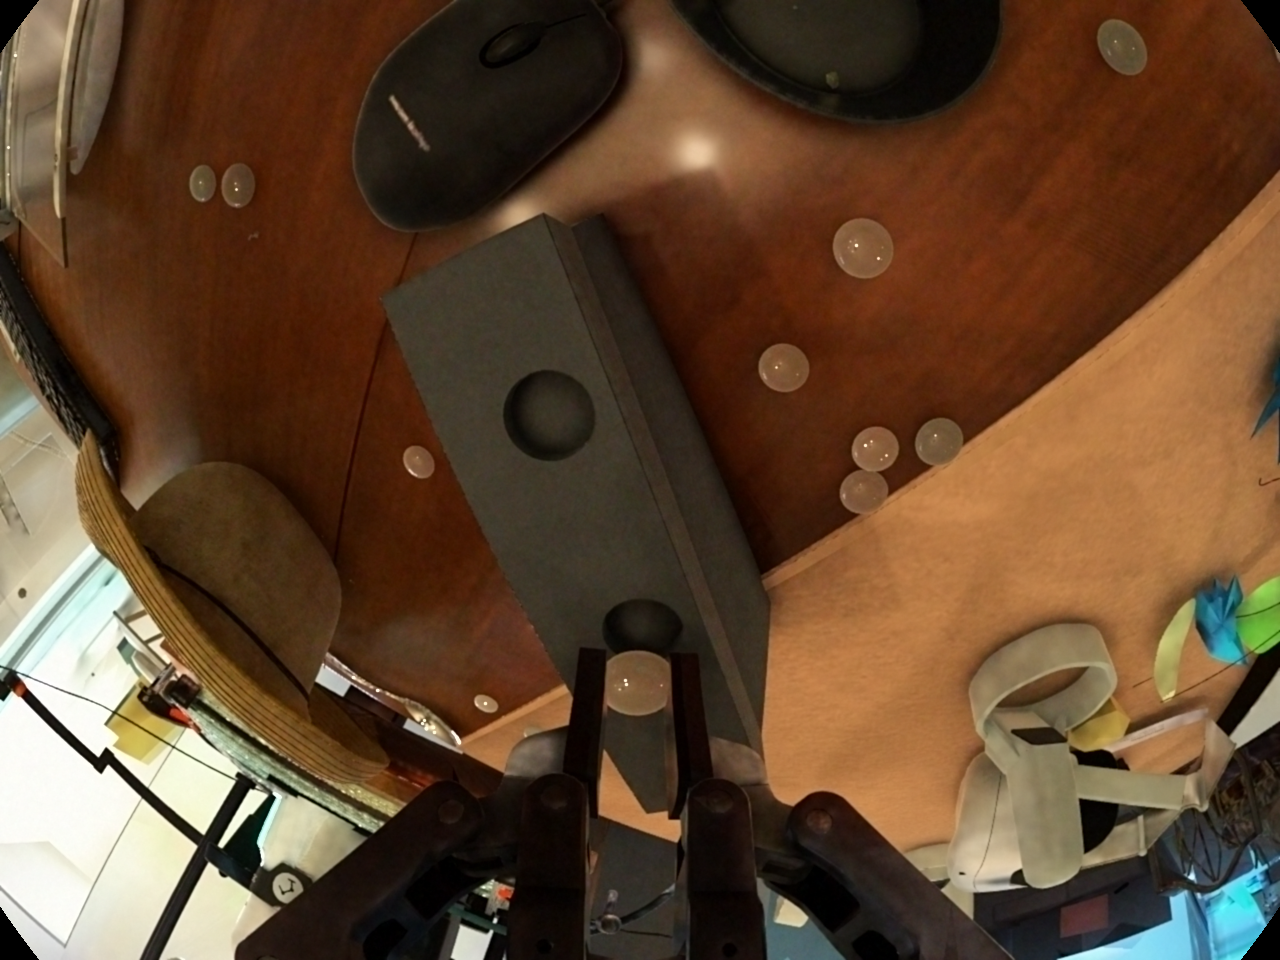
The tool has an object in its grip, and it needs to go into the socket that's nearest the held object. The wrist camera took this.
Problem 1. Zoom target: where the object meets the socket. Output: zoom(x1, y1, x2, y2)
zoom(560, 540, 710, 690)
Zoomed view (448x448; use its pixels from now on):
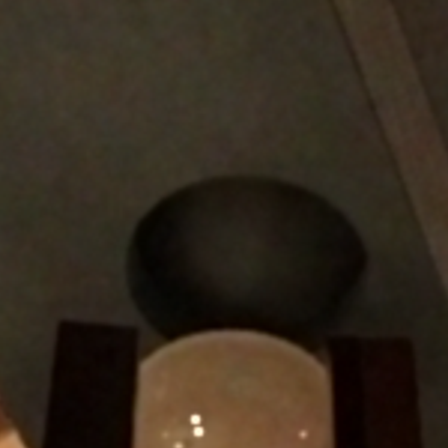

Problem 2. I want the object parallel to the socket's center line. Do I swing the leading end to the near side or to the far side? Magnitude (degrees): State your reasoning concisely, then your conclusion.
If it were straight, the object would be seen about 41° from end-on
It's seen about 42° from end-on
Its tail end leans 42 - 41 = 1° to the far side, so its leading end points to the near side
Answer: Far side, 1°

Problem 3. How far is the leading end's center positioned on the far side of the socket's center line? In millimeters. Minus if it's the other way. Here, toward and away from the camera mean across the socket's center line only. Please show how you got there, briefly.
Leading end at (230, 398), socket at (246, 275)
Gap along the axis ≈ 12.9 mm
Pushed straight in, it lands at (242, 309)
Its miss has a component of 34.4 px to the far side
Scale that way ≈ 8.51 px/mm
Offset = 34.4 / 8.51 = 4.0 mm
Answer: +4.0

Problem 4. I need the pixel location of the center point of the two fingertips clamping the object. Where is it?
(230, 398)

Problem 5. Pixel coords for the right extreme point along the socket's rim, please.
(368, 290)

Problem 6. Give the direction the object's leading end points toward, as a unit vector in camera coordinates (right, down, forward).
[0.01, -0.35, 0.93]

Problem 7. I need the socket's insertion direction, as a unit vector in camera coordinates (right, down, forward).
[0.08, -0.34, 0.94]

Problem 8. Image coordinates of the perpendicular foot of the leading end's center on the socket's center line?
(234, 363)

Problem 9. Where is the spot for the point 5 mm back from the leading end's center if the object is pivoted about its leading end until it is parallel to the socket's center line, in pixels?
(224, 436)
